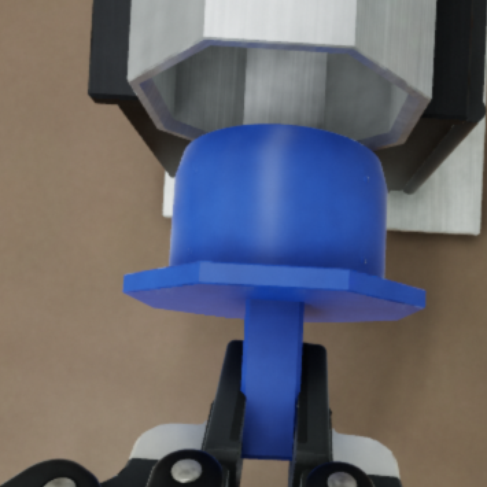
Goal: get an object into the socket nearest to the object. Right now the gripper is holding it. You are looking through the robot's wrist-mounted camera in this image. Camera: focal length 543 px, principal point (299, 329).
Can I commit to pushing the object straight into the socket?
No. Swing the object's tail end 4° further from the camera, pivoting on its leading end. Shift the object 1.1 mm to the left and 11.2 mm nearer to the camera. Then push it straight in.
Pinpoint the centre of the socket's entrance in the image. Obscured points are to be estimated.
(280, 116)
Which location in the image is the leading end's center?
(283, 167)
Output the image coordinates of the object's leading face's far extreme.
(281, 198)
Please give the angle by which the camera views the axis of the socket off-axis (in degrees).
68
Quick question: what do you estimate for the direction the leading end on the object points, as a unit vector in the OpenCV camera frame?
[0.05, -1.00, 0.08]
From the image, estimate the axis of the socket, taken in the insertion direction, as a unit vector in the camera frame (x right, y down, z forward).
[0.05, -1.00, 0.01]
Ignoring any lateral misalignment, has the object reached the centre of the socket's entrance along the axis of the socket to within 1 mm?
No
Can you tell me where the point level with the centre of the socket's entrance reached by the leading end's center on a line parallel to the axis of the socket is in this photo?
(284, 135)
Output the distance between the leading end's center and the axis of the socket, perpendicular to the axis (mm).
11.3
